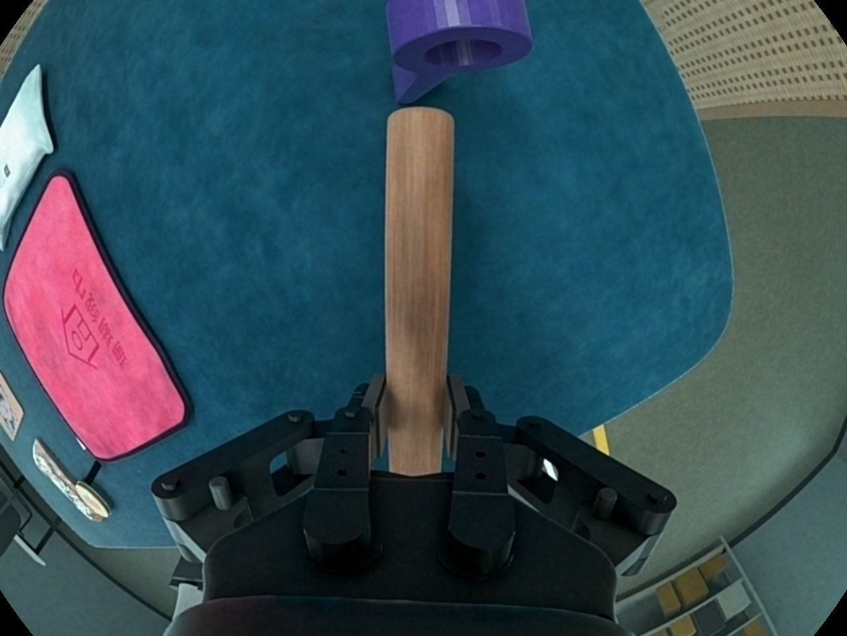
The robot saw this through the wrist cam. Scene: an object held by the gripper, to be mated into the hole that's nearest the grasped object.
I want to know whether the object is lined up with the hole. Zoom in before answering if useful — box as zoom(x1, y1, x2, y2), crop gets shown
zoom(170, 0, 590, 420)
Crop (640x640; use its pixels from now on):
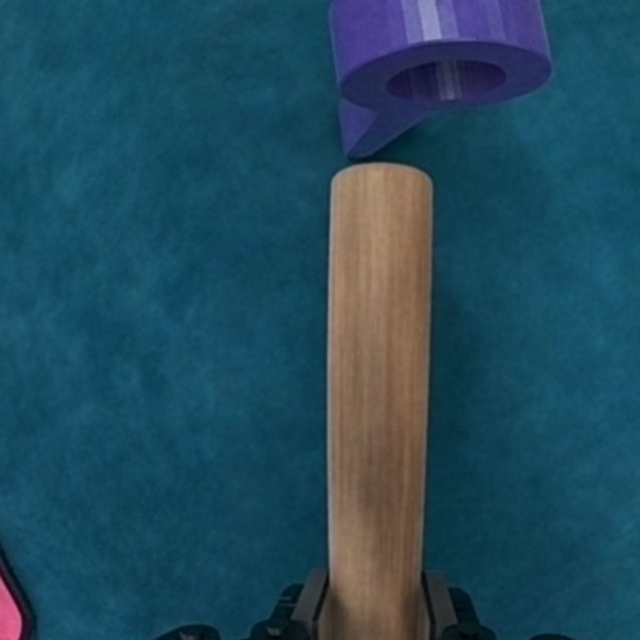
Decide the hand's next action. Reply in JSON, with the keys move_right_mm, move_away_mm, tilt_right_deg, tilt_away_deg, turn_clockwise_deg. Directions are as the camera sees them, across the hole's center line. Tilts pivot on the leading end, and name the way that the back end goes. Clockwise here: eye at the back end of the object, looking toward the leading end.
{"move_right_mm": 18.9, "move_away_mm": -0.2, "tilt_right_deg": 8, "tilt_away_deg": 7, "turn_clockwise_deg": 0}
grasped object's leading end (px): (382, 175)
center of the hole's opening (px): (446, 82)
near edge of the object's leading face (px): (377, 160)
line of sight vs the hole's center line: 69.7°
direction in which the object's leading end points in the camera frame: [0.02, -0.96, -0.27]
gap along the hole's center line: 23.5 mm
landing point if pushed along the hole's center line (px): (370, 91)
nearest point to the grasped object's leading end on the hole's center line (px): (458, 167)
